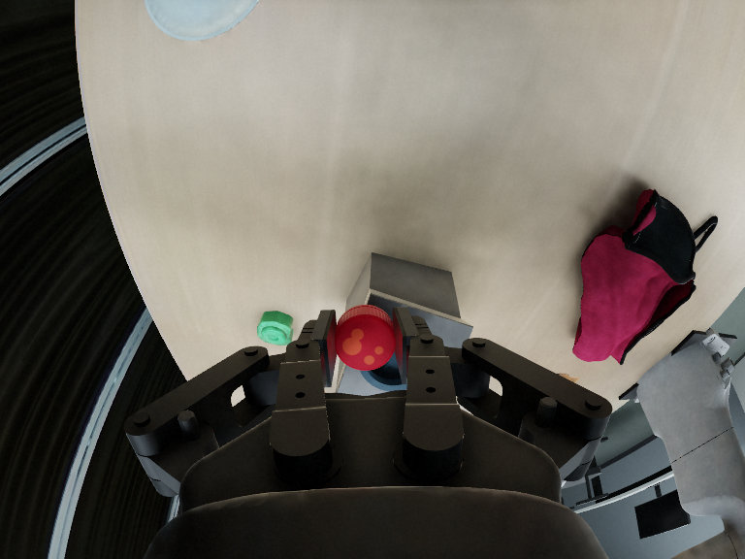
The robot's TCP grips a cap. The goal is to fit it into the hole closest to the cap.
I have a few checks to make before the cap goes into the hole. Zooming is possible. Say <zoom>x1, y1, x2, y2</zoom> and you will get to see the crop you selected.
<zoom>260, 230, 500, 470</zoom>
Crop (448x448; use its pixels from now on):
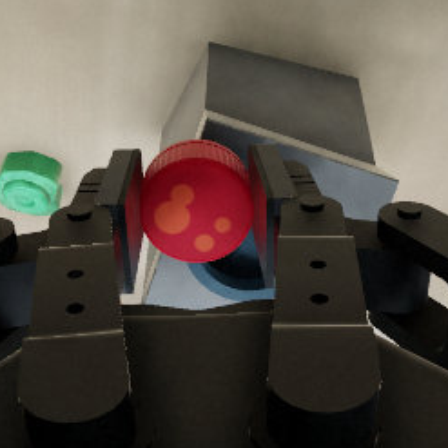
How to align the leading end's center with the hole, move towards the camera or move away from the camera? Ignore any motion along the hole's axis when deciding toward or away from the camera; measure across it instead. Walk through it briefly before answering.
Leading end at (196, 190), hole at (251, 238)
Gap along the axis ≈ 4.9 mm
Pushed straight in, it lands at (196, 186)
Its miss has a component of 61.3 px towards the camera
Scale that way ≈ 3.41 px/mm
Offset = 61.3 / 3.41 = 18.0 mm
Answer: away
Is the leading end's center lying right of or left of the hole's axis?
left
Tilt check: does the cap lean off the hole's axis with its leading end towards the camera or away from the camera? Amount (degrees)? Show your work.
If it were straight, the cap would be seen about 13° from end-on
It's seen about 22° from end-on
Its tail end leans 22 - 13 = 9° away from the camera, so its leading end points towards the camera
Answer: towards, 9°
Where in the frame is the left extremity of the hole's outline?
(195, 249)
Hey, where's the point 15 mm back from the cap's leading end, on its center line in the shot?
(197, 213)
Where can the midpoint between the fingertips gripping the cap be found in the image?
(196, 191)
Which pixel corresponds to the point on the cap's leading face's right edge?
(249, 180)
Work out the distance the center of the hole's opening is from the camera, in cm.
17.4 cm
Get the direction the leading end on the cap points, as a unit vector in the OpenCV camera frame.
[-0.04, -0.21, 0.98]
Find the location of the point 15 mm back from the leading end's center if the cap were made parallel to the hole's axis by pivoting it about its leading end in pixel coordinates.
(196, 204)
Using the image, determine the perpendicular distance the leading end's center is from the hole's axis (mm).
21.8 mm
